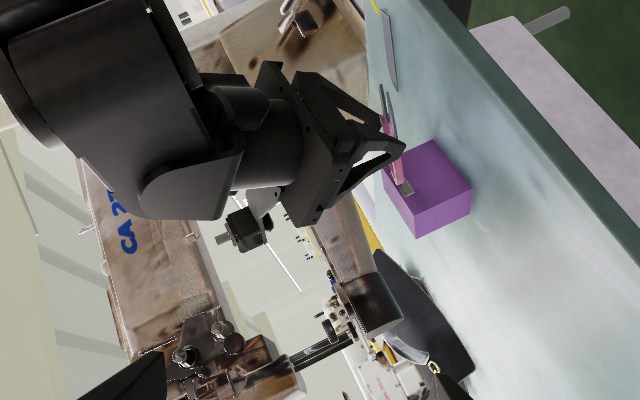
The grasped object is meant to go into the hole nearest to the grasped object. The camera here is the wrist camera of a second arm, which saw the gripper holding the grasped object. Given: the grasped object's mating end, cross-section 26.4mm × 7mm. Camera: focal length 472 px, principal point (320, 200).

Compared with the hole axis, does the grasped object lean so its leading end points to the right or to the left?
right

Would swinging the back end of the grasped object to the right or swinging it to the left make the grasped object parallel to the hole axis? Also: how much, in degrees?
right, 2 degrees

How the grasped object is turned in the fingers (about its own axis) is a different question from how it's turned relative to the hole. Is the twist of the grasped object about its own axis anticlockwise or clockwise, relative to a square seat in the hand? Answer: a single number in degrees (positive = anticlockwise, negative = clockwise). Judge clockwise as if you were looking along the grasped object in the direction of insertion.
-15

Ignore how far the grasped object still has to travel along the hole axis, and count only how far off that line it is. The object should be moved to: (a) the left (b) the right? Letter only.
b

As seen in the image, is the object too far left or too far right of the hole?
Too far left

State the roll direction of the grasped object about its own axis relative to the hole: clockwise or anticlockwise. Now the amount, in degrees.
clockwise, 10 degrees

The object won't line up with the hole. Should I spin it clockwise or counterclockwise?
Spin it 10° counterclockwise.

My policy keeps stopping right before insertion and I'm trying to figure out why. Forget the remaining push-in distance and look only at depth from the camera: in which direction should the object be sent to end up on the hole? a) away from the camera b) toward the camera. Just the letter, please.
a

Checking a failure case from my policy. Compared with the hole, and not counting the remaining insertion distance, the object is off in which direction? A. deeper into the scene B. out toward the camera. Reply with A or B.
B
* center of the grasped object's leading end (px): (397, 177)
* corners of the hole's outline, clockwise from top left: (390, 174), (399, 170), (413, 191), (405, 195)
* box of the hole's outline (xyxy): [390, 170, 413, 195]
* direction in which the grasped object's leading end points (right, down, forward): [0.23, 0.56, 0.80]
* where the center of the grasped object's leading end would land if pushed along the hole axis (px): (398, 184)
